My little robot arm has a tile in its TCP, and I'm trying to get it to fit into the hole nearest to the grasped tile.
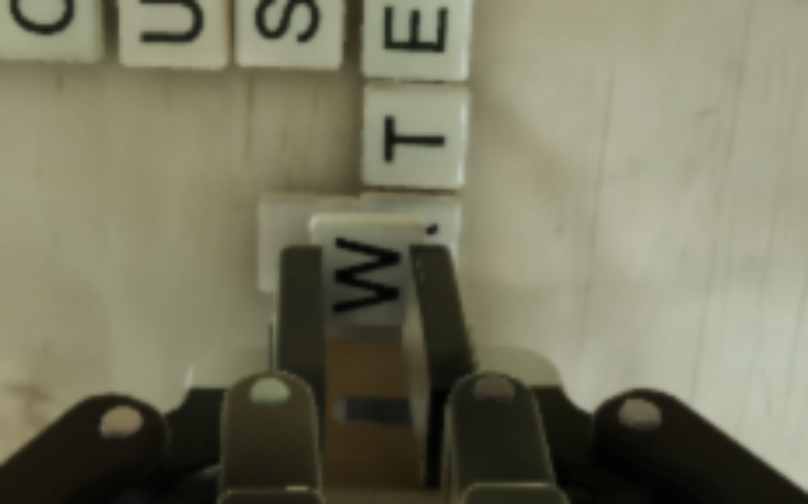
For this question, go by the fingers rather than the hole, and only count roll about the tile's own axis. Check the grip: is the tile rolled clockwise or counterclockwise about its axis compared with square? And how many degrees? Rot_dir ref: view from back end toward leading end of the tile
1° counterclockwise

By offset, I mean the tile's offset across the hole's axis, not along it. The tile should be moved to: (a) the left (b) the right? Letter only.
b

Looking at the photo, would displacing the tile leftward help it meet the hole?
No
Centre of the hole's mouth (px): (407, 411)
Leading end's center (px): (364, 320)
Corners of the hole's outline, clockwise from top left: (344, 397), (469, 402), (472, 425), (341, 420)
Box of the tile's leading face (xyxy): [309, 314, 421, 327]
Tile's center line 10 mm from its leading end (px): (366, 268)
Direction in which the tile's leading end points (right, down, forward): [-0.04, 0.94, 0.34]
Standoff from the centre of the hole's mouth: 17.0 mm
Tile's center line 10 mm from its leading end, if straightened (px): (367, 267)
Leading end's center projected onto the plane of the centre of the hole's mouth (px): (361, 408)
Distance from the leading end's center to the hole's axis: 8.0 mm
